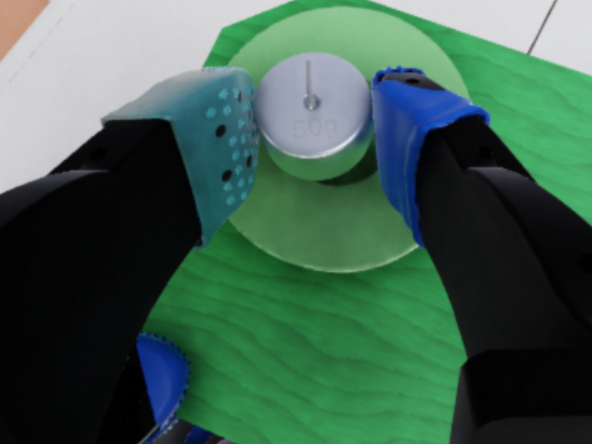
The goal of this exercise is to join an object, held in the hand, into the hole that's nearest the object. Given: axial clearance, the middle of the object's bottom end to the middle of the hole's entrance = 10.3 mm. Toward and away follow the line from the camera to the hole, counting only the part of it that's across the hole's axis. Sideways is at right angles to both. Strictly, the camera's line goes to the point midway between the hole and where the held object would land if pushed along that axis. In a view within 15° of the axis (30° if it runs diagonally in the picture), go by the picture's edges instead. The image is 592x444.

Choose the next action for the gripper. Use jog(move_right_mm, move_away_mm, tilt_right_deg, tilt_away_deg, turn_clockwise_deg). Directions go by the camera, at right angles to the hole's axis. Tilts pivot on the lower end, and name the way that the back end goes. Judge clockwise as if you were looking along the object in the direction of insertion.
jog(4.6, 2.0, -3, -7, 0)
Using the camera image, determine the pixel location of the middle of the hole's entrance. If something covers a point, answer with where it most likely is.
(338, 127)
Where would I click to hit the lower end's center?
(318, 130)
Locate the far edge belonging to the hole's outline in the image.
(320, 76)
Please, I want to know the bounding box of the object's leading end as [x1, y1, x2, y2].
[264, 83, 372, 181]
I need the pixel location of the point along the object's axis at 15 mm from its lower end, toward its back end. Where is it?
(311, 101)
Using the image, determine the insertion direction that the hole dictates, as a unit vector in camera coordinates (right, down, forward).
[0.01, 0.32, 0.95]
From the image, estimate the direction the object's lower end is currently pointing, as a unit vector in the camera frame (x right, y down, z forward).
[-0.01, 0.45, 0.89]
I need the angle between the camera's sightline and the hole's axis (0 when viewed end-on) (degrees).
16
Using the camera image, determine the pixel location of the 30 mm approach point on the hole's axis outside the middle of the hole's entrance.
(326, 86)
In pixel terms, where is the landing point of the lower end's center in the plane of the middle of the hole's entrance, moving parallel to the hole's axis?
(323, 141)
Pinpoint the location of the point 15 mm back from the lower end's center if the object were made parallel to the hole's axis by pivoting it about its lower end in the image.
(310, 110)
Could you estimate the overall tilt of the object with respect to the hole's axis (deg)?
8
